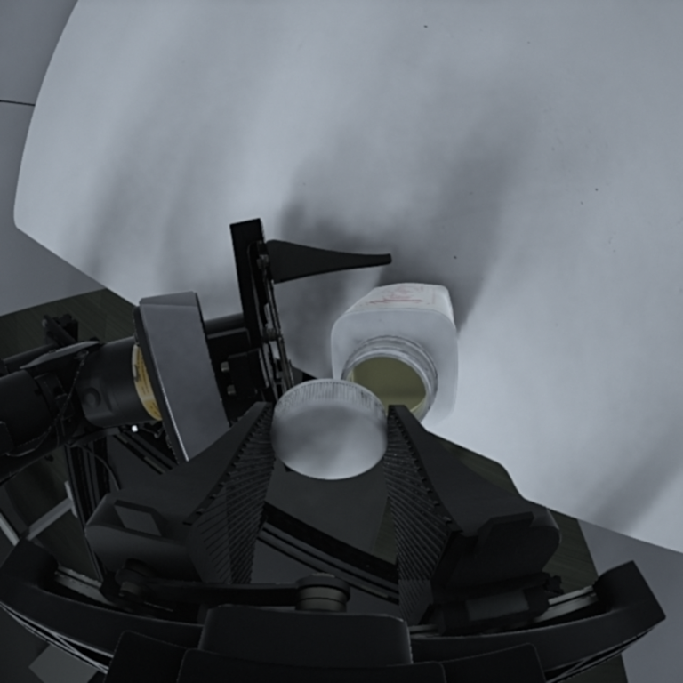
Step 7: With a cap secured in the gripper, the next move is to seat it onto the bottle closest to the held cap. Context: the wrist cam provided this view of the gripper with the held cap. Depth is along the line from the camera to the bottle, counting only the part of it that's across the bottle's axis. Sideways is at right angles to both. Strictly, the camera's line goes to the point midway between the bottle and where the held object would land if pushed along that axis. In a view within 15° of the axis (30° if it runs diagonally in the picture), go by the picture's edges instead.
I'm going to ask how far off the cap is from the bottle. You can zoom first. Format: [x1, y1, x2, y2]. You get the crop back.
[220, 250, 510, 540]
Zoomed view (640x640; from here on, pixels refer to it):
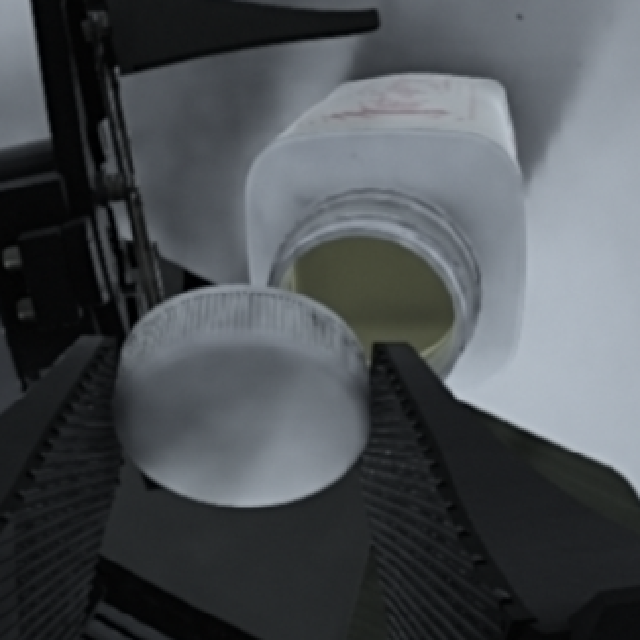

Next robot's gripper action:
Tilt the cap's rear end 20° left and 8° to the near side, pivoting on its leading end. Shift the cap 13.4 mm right and 10.2 mm to the near side. Then guide it straight on.
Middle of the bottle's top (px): x=362, y=325
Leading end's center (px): x=243, y=381
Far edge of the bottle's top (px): x=321, y=402
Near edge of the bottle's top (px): x=408, y=238
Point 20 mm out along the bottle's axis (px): x=341, y=382
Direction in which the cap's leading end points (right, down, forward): [0.00, -0.52, 0.85]
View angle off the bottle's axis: 27°
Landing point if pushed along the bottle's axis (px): x=271, y=337
